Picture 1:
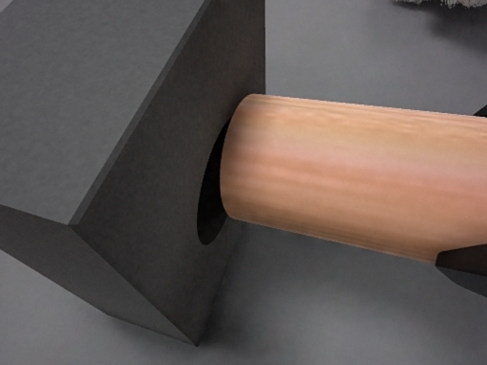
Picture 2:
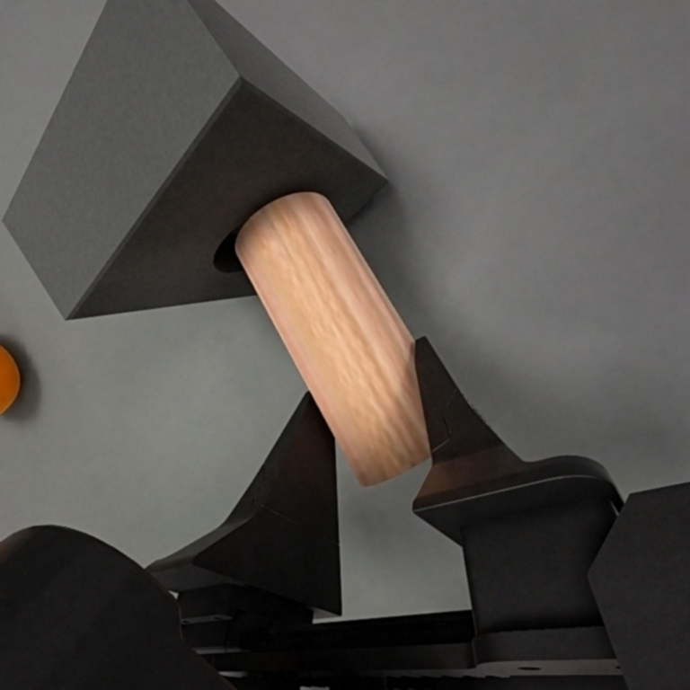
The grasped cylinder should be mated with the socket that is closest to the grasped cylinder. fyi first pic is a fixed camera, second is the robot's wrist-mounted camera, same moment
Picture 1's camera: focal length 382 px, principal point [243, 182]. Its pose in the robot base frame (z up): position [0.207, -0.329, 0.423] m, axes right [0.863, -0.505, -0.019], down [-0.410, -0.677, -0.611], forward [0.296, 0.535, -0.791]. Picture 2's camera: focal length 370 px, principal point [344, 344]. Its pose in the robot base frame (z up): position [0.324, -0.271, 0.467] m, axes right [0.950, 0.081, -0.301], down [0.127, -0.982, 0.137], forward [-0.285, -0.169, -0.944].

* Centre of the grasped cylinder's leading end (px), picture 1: [246, 157]
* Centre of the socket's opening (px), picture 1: [223, 180]
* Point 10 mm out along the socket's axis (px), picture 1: [252, 188]
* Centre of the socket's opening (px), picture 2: [260, 240]
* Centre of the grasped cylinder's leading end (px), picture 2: [284, 231]
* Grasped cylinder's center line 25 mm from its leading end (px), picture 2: [313, 280]
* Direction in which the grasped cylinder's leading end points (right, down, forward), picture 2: [-0.49, -0.85, 0.19]
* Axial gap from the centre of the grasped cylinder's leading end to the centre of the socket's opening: 4.2 mm
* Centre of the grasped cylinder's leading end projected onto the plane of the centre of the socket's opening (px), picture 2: [278, 222]
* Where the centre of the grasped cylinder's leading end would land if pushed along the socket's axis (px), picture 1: [234, 154]
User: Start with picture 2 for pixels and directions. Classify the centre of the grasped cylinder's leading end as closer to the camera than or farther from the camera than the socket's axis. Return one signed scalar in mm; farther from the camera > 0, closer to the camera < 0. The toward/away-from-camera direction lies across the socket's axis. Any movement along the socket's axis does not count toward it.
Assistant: -4.6
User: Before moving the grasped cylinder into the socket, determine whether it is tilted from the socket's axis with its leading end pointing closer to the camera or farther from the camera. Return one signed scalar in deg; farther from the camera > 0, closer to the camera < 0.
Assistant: 7
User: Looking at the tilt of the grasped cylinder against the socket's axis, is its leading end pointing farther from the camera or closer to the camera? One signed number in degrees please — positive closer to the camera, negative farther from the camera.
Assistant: -7
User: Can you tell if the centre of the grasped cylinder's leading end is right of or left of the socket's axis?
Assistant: Right
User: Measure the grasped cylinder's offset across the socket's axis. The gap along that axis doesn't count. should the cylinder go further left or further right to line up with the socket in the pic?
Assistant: further left
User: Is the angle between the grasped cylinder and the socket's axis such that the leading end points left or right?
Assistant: Right
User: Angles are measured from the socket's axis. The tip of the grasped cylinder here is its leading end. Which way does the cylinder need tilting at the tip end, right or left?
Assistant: Left
